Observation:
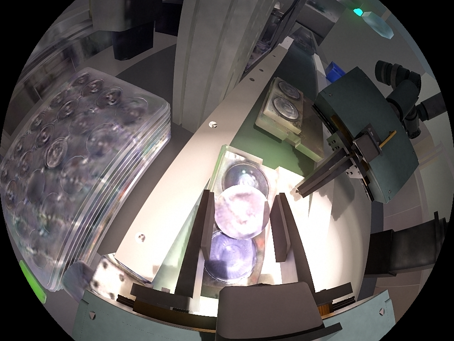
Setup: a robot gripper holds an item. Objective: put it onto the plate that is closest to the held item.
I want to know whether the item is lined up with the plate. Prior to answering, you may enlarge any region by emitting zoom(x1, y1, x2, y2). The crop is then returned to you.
zoom(90, 80, 350, 340)
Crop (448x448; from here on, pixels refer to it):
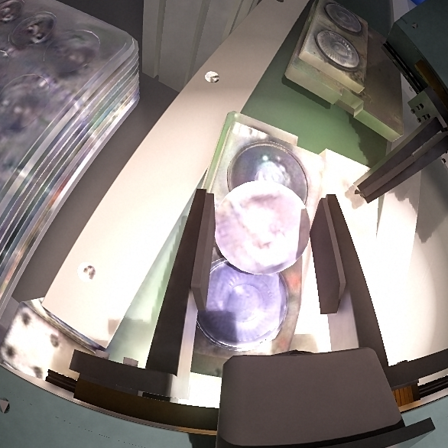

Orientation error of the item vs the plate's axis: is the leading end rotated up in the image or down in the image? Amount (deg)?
down, 8°

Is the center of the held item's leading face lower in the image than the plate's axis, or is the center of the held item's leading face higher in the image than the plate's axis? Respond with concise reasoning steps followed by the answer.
Leading end at (262,226), plate at (259,241)
Gap along the axis ≈ 13.4 mm
Pushed straight on, it lands at (253,230)
Its miss has a component of 13.0 px up in the image
Scale that way ≈ 1.95 px/mm
Offset = 13.0 / 1.95 = 6.7 mm
=> higher

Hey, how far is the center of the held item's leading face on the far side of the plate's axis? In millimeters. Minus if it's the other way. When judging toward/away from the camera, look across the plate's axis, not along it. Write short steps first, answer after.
Leading end at (262,226), plate at (259,241)
Gap along the axis ≈ 13.4 mm
Pushed straight on, it lands at (253,230)
Its miss has a component of 2.3 px toward the camera
Scale that way ≈ 1.85 px/mm
Offset = 2.3 / 1.85 = 1.2 mm
=> -1.2

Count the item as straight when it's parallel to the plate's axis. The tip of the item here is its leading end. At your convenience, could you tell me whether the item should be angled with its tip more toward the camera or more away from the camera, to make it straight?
Toward

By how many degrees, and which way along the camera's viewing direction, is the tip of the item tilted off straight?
15° away from the camera
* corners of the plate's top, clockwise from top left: (232,119), (325,156), (286,366), (163,346)
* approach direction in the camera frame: [-0.27, 0.39, 0.88]
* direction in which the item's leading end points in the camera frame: [0.01, 0.44, 0.90]
